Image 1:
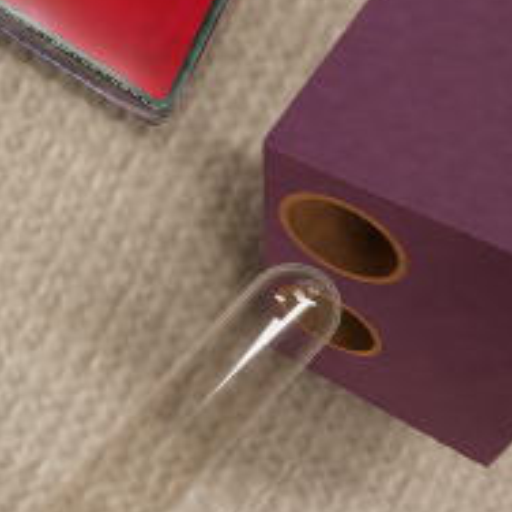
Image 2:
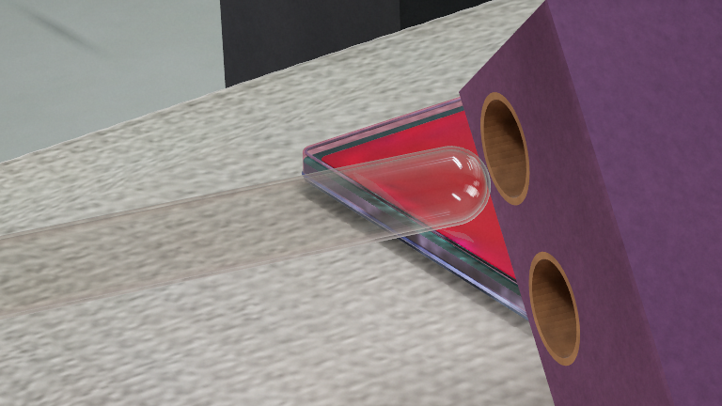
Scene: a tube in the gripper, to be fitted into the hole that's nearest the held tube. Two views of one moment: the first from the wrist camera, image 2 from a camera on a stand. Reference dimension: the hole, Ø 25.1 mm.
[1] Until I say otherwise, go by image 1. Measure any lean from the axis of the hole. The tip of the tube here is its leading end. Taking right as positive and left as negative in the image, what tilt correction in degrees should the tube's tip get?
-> -7°

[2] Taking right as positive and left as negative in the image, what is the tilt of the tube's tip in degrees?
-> 7°

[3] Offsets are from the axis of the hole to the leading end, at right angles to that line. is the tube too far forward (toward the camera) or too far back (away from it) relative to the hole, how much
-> too far back, 6 mm

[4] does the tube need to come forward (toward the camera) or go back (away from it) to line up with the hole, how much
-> forward, 6 mm

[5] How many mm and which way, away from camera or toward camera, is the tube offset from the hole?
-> 6 mm away from the camera.
